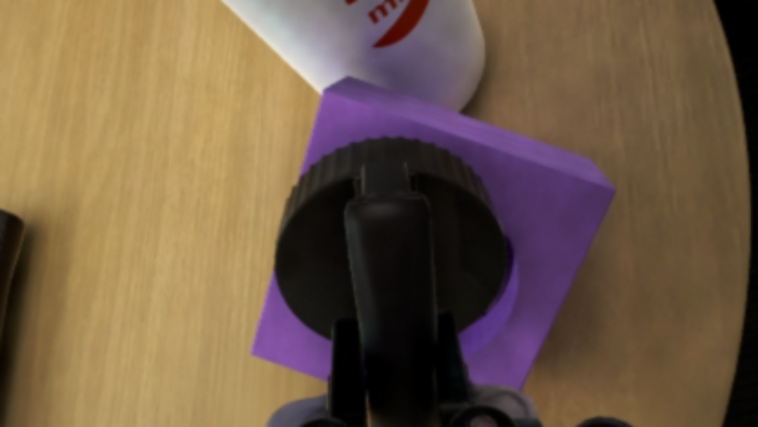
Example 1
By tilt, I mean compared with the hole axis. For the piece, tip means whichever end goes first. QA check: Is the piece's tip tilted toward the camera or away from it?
The tip is tilted 12° toward the camera.
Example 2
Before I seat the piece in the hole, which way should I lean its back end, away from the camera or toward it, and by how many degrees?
Toward the camera, by 12 degrees.
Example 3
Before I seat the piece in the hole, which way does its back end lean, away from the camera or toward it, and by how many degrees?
Away from the camera, by 12 degrees.
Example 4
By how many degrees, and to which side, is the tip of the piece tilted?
12° to the left
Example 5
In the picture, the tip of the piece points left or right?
left
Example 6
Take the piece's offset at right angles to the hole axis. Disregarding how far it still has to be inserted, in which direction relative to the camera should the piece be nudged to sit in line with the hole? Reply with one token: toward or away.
away
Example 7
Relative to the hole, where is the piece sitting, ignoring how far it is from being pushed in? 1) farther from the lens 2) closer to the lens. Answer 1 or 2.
2
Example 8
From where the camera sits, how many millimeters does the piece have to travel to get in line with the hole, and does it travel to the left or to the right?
12.9 mm, to the right
